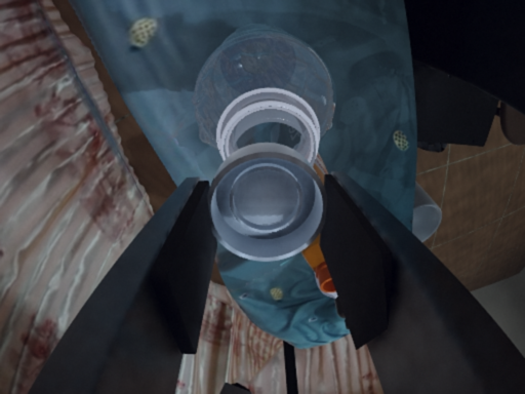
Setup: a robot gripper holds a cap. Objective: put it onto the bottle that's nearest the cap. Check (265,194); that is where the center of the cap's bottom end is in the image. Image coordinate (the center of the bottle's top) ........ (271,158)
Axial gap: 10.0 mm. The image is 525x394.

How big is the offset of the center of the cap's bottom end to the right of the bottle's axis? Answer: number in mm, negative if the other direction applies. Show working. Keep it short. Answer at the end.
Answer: Leading end at (265,194), bottle at (271,158)
Gap along the axis ≈ 10.0 mm
Pushed straight on, it lands at (264,176)
Its miss has a component of 8.5 px to the left
Scale that way ≈ 2.94 px/mm
Offset = 8.5 / 2.94 = 2.9 mm
=> -2.9
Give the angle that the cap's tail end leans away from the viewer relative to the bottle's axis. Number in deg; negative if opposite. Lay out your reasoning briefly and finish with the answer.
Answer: If it were straight, the cap would be seen about 38° from end-on
It's seen about 24° from end-on
Its tail end leans 38 - 24 = 14° toward the viewer, so its leading end points away from the viewer
=> -14
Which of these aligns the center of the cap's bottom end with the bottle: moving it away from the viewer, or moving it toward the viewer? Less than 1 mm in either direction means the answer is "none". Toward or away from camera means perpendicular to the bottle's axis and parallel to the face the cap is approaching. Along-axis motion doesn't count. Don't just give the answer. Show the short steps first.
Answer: Leading end at (265,194), bottle at (271,158)
Gap along the axis ≈ 10.0 mm
Pushed straight on, it lands at (264,176)
Its miss has a component of 18.1 px away from the viewer
Scale that way ≈ 2.48 px/mm
Offset = 18.1 / 2.48 = 7.3 mm
=> toward
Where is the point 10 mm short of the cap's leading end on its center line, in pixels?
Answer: (267,209)
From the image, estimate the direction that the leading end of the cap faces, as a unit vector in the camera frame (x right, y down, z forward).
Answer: [-0.03, -0.41, 0.91]
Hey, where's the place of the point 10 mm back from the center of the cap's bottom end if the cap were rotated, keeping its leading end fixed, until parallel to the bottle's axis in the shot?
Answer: (267,216)
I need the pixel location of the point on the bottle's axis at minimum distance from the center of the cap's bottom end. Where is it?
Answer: (273,174)
